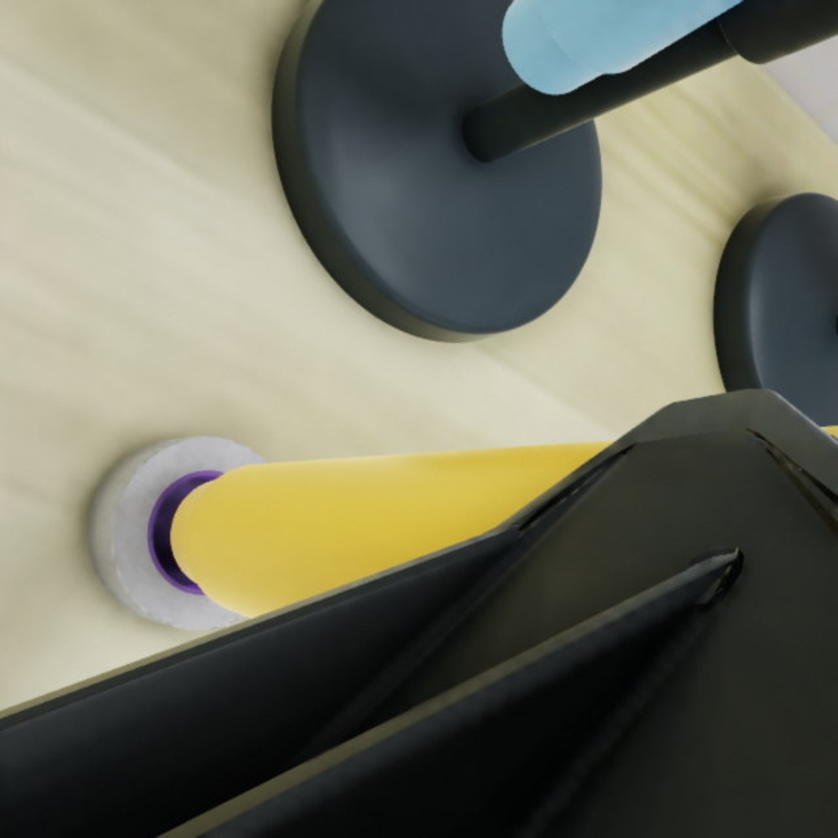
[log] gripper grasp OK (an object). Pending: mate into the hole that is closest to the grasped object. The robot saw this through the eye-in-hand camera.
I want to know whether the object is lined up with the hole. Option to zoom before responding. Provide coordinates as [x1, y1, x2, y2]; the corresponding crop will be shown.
[40, 310, 510, 780]
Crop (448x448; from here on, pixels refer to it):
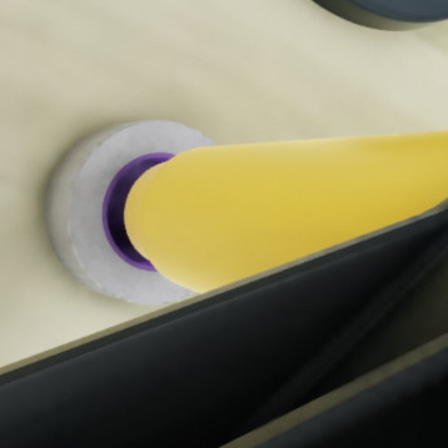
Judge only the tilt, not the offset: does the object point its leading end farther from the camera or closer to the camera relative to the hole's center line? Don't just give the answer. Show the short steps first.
Leading end at [174, 213]
50 mm back along its center line: [274, 227]
If it were straight, that would be at [286, 222]
The difference has a component of 11.1 px closer to the camera
At about 4.67 px/mm, that's 11.1 / 4.67 = 2.4 mm
Its tail end leans asin(2.4 / 50) = 3° that way, so its leading end points farther from the camera
Final answer: Farther
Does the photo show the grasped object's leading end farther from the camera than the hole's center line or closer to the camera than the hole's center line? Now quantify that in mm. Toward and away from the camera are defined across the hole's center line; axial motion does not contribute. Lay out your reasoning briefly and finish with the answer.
Leading end at [174, 213], hole at [160, 211]
Gap along the axis ≈ 13.6 mm
Pushed straight in, it lands at [151, 211]
Its miss has a component of 8.4 px closer to the camera
Scale that way ≈ 3.87 px/mm
Offset = 8.4 / 3.87 = 2.2 mm
Final answer: 2.2 mm closer
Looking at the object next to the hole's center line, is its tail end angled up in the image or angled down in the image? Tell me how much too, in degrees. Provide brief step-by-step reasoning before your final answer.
Leading end at [174, 213]
50 mm back along its center line: [274, 227]
If it were straight, that would be at [286, 222]
The difference has a component of 5.8 px down in the image
At about 5.44 px/mm, that's 5.8 / 5.44 = 1.1 mm
Its tail end leans asin(1.1 / 50) = 1° that way, so its leading end points up in the image
Final answer: 1° down
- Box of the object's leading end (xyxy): [123, 160, 223, 266]
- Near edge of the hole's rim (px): [107, 207]
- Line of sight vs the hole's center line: 23°
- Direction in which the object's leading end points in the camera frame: [-0.54, 0.05, 0.84]
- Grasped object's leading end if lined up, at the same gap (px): [183, 213]
